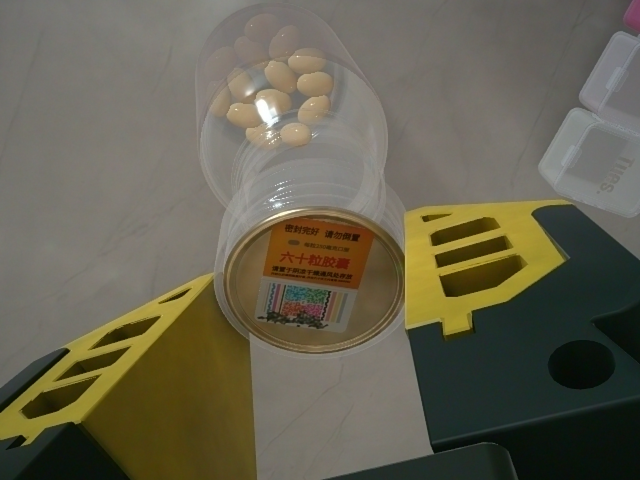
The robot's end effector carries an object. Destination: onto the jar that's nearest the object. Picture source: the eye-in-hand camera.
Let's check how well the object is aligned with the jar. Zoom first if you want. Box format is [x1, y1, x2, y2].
[140, 100, 490, 450]
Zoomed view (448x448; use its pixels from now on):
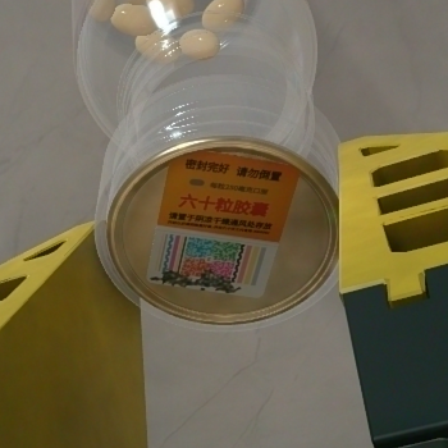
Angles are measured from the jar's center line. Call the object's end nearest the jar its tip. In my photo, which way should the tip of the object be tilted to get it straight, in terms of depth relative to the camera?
Away from the camera
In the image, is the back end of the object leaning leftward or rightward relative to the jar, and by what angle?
Leftward, 9°
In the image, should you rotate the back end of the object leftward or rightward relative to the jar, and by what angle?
Rightward, 9°
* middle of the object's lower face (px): [224, 180]
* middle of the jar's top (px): [222, 134]
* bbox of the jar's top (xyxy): [127, 45, 315, 214]
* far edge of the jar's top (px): [246, 210]
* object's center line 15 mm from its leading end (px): [226, 239]
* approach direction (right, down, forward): [-0.16, -0.50, 0.85]
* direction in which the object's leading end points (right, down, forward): [-0.02, -0.57, 0.82]
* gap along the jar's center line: 16 mm
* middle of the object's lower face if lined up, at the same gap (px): [237, 179]
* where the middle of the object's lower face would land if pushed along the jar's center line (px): [211, 135]
